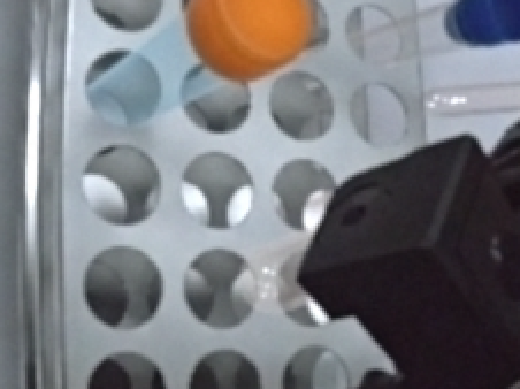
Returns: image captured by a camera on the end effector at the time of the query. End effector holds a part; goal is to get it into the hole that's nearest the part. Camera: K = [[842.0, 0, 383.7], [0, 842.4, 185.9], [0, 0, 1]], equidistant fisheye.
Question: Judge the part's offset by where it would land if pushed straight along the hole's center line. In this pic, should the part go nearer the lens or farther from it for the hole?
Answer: Nearer
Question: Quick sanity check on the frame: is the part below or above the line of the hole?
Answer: Below
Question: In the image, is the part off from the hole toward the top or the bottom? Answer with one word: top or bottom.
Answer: bottom
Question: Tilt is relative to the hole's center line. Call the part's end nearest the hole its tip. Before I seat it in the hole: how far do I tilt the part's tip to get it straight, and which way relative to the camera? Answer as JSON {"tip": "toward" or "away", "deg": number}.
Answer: {"tip": "away", "deg": 28}
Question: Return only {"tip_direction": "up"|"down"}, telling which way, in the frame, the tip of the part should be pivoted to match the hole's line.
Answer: {"tip_direction": "up"}
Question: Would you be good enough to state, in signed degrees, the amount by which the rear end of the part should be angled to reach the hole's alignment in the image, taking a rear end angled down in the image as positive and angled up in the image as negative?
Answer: +7°
